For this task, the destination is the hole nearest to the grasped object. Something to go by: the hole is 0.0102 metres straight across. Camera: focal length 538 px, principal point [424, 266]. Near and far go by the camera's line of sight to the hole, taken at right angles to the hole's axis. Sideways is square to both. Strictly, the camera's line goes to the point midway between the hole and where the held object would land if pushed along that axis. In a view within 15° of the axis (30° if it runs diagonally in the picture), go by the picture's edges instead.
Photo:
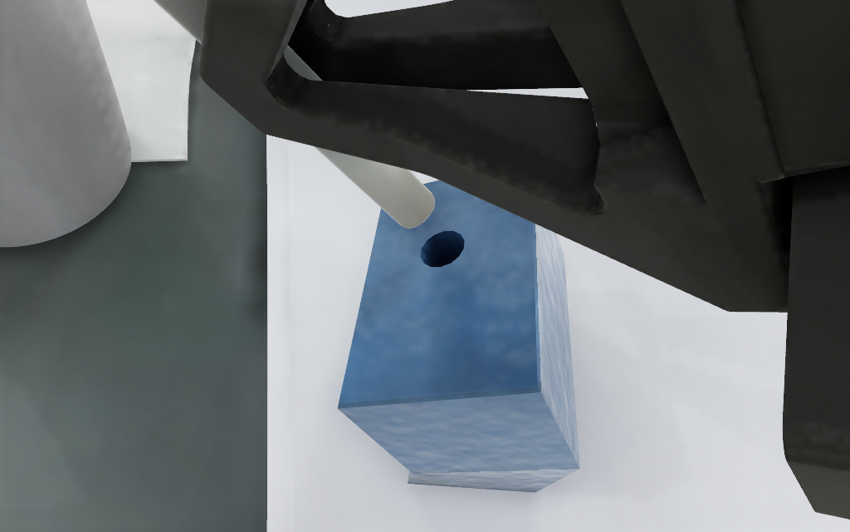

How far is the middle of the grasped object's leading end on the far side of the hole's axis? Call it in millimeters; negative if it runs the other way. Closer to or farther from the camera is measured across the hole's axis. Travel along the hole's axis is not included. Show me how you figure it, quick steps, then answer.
Leading end at [418, 211], hole at [442, 248]
Gap along the axis ≈ 9.8 mm
Pushed straight in, it lands at [436, 242]
Its miss has a component of 8.3 px away from the camera
Scale that way ≈ 3.16 px/mm
Offset = 8.3 / 3.16 = 2.6 mm
Final answer: +2.6
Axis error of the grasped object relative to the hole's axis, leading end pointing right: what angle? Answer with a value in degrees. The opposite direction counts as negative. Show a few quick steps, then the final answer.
Leading end at [418, 211]
10 mm back along its center line: [387, 181]
If it were straight, that would be at [398, 176]
The difference has a component of 12.2 px left
At about 5.18 px/mm, that's 12.2 / 5.18 = 2.4 mm
Its rear end leans asin(2.4 / 10) = 14° that way, so its leading end points right
Final answer: +14
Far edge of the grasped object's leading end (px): [413, 200]
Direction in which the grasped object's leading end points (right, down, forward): [0.59, 0.52, 0.62]
